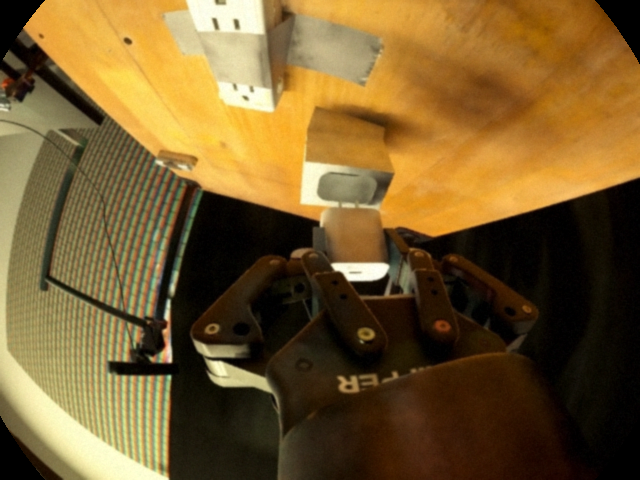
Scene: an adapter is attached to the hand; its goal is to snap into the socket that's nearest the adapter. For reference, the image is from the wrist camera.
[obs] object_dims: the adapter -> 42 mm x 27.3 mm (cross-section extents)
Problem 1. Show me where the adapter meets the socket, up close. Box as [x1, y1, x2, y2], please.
[260, 140, 430, 310]
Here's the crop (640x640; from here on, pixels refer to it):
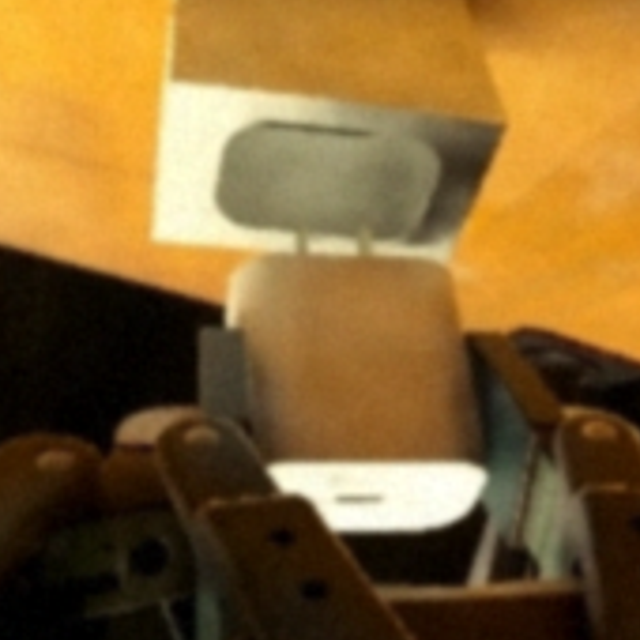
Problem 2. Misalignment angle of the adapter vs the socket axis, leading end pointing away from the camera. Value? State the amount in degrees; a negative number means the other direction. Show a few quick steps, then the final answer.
If it were straight, the adapter would be seen about 45° from end-on
It's seen about 50° from end-on
Its back end leans 50 - 45 = 5° away from the camera, so its leading end points toward the camera
Answer: -5
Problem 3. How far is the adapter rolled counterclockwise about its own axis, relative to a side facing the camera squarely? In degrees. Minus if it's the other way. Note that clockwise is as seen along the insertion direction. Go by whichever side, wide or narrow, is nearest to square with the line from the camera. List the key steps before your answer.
Across its leading end, its midline runs from (296,231) to (366,233)
Square to the camera, that would run from (296,236) to (367,228)
So it's rolled about 13° clockwise
Answer: -13
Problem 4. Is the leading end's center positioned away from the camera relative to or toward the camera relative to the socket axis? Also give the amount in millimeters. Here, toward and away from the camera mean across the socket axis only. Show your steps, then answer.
Leading end at (331,232), socket at (326,184)
Gap along the axis ≈ 4.1 mm
Pushed straight in, it lands at (329,218)
Its miss has a component of 33.8 px away from the camera
Scale that way ≈ 3.67 px/mm
Offset = 33.8 / 3.67 = 9.2 mm
Answer: Away, 9.2 mm
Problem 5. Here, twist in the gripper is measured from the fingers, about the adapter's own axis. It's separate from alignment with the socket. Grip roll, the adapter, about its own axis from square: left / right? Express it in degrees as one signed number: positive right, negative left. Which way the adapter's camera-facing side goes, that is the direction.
+1
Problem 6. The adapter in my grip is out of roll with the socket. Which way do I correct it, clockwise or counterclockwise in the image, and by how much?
Clockwise, by 4°.
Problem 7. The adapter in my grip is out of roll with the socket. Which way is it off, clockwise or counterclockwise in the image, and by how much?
Counterclockwise, by 4°.
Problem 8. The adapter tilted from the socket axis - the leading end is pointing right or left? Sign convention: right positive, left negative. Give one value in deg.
0
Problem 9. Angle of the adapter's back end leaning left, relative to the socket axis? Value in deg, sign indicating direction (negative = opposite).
0
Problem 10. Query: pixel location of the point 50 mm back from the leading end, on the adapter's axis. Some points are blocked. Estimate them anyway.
(355,459)
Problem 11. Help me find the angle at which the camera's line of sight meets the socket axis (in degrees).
42°
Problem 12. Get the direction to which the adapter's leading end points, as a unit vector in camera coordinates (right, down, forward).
[-0.02, -0.85, 0.52]
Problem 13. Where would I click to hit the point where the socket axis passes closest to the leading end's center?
(328,198)
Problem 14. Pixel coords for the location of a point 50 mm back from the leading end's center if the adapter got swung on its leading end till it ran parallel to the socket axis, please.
(354,446)
